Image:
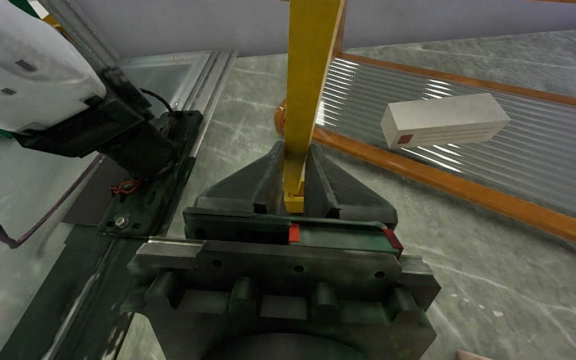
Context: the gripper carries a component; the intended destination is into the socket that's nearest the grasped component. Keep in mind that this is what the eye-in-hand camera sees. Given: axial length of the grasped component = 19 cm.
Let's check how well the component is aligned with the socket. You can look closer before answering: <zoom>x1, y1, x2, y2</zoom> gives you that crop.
<zoom>240, 130, 340, 230</zoom>
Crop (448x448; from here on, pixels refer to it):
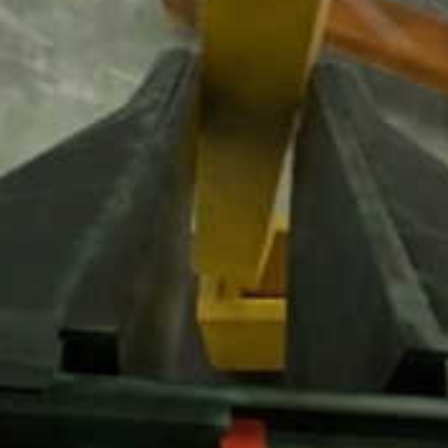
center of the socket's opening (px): (259, 265)
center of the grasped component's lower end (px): (233, 257)
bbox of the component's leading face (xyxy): [195, 222, 270, 292]
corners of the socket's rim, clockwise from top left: (223, 232), (298, 231), (297, 300), (219, 300)
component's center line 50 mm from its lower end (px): (249, 145)
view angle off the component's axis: 22°
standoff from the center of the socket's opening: 4 mm
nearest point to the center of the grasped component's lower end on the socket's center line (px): (258, 257)
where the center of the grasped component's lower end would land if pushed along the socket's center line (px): (234, 264)
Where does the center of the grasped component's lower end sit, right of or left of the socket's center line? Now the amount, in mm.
left, 5 mm
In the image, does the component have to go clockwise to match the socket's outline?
No.
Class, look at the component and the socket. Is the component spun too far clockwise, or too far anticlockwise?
clockwise
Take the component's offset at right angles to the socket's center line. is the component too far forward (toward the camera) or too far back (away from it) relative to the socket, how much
too far back, 1 mm
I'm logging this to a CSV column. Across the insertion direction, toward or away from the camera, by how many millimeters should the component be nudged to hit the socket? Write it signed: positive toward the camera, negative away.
1
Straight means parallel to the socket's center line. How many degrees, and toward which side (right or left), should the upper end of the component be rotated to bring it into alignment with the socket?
8° to the left
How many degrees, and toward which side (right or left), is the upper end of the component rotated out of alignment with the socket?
8° to the right
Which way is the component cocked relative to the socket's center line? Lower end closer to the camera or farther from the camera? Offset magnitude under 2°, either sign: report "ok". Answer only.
farther
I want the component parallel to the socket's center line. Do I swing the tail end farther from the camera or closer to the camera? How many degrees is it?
farther, 8°
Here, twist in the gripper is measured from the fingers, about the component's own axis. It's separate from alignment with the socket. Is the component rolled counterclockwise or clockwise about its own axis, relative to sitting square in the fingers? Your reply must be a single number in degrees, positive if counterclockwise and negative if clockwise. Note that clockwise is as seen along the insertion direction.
-14
